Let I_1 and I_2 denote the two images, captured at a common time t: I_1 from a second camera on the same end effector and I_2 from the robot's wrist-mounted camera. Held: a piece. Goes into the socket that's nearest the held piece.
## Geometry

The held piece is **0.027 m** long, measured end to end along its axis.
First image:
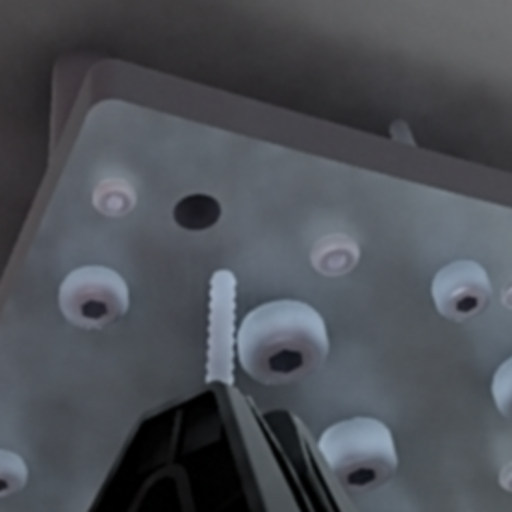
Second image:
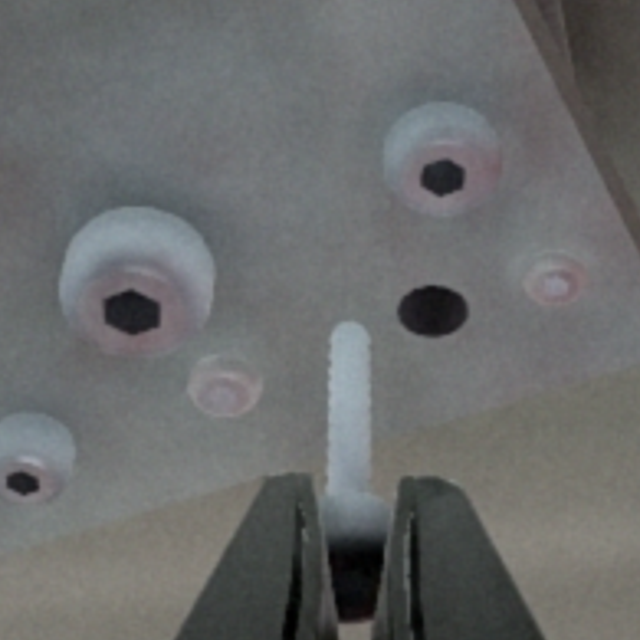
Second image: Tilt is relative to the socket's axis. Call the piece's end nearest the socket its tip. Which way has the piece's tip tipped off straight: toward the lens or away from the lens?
Away from the lens, by 8.6°.
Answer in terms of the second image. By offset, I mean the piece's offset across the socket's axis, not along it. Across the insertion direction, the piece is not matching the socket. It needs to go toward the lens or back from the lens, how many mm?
Back from the lens, 2.5 mm.
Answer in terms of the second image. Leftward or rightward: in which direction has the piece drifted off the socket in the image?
Leftward
